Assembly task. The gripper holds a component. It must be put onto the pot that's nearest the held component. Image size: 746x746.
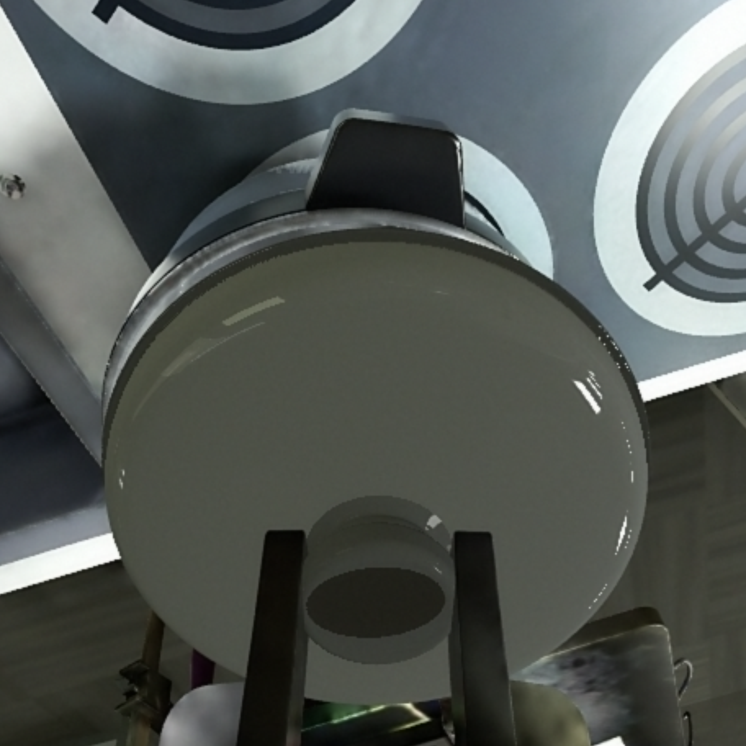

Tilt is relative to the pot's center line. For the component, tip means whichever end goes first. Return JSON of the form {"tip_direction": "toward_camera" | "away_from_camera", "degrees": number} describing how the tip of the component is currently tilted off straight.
{"tip_direction": "away_from_camera", "degrees": 7}
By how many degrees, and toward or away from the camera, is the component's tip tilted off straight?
7 degrees, away from the camera.
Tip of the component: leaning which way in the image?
Right
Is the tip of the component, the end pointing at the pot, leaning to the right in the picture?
Yes
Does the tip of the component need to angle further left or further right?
Further left
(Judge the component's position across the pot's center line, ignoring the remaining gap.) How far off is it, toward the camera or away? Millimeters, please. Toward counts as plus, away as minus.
+5.0 mm
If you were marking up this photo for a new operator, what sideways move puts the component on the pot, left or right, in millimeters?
Left, 4.8 mm
